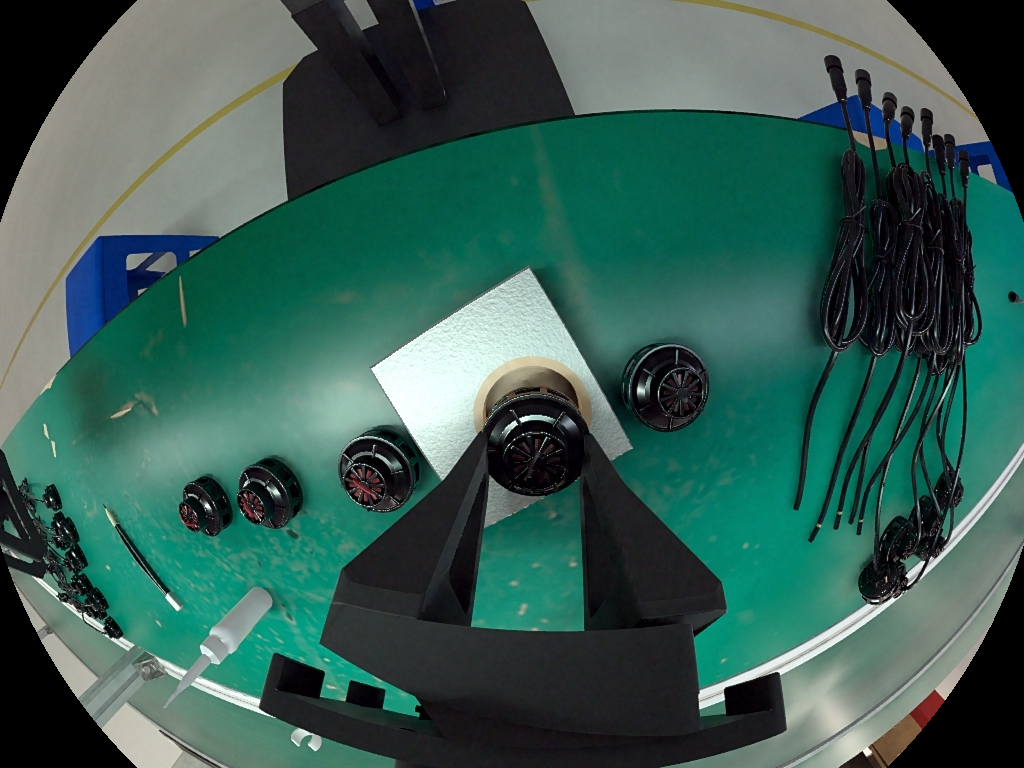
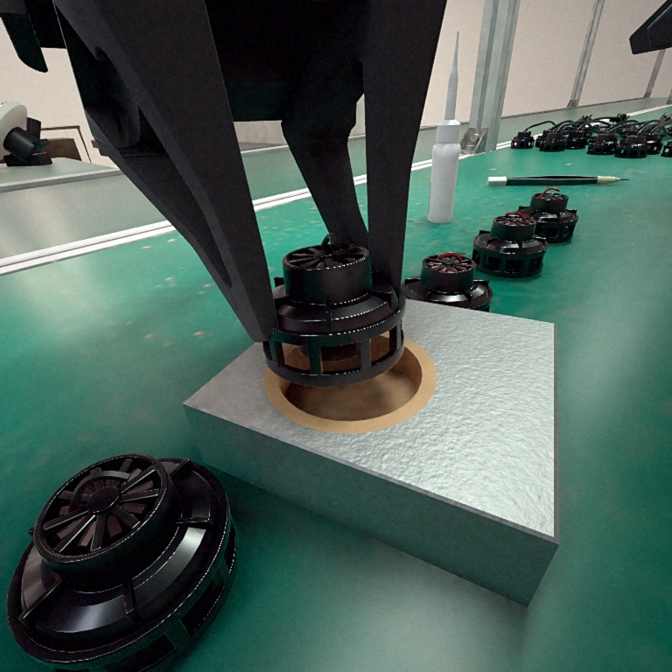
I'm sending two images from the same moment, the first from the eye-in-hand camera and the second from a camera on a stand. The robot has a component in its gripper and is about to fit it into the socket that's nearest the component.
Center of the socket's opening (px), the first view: (532, 415)
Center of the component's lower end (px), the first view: (534, 434)
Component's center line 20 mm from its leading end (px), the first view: (535, 455)
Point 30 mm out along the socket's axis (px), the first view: (534, 437)
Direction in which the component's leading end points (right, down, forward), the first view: [0.05, -0.22, 0.97]
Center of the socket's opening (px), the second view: (349, 369)
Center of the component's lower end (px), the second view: (334, 346)
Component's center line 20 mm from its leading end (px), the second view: (327, 277)
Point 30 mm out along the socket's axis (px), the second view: (345, 265)
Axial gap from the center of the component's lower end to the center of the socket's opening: 0.0046 m
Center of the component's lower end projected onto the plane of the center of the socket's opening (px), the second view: (334, 359)
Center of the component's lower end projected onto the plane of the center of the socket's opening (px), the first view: (534, 430)
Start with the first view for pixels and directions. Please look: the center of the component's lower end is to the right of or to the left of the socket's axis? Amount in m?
0.0008 m right
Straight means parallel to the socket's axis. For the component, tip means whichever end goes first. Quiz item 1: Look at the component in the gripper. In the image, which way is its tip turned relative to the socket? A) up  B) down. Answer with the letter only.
A
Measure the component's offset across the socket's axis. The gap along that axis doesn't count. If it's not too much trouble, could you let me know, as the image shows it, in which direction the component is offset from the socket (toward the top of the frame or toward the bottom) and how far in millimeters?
Toward the bottom of the frame, 6.1 mm
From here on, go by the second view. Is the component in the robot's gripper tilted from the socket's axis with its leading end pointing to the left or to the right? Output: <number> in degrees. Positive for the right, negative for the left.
1.7
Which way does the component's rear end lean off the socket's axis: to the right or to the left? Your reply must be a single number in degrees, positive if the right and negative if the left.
-1.7
